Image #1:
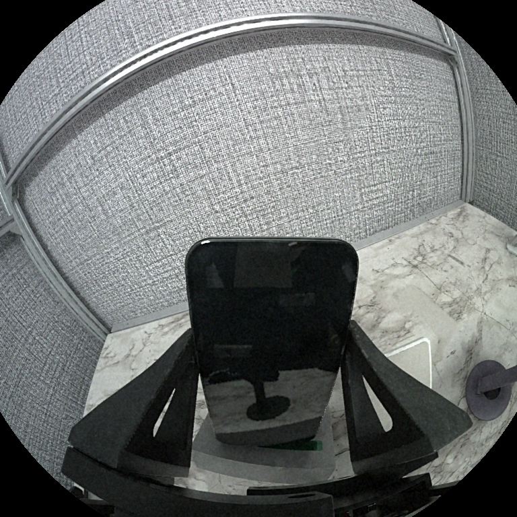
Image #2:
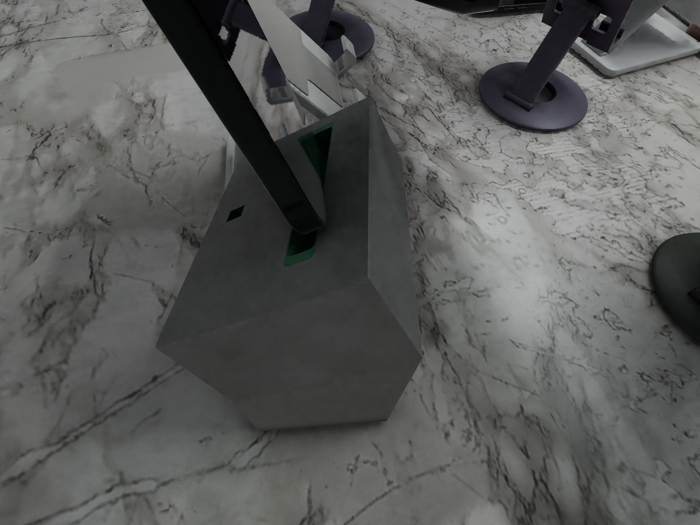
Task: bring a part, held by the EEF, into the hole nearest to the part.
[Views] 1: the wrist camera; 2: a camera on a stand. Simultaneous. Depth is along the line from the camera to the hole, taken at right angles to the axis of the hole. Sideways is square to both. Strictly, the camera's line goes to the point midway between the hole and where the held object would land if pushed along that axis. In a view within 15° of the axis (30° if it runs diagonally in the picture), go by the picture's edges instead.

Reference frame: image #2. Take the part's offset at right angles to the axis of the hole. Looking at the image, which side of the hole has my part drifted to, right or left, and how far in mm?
Left, 1 mm
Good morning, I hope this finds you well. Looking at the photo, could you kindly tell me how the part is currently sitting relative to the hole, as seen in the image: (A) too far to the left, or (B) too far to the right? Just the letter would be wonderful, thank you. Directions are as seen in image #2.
A
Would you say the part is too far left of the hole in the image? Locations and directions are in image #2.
Yes
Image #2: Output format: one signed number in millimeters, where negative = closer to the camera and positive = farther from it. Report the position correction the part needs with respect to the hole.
2
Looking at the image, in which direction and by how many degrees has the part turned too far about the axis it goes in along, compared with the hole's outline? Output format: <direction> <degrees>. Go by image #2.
counterclockwise 10
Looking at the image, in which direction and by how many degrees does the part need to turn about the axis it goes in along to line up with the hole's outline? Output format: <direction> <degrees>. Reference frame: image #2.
clockwise 10
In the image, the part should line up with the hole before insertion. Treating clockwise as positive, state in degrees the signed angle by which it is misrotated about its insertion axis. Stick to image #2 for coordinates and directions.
-10°
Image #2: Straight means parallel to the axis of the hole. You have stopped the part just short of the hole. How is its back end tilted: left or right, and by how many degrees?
Right, 4°
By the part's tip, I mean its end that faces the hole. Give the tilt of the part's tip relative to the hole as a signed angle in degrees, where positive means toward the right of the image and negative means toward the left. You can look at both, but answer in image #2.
-4°
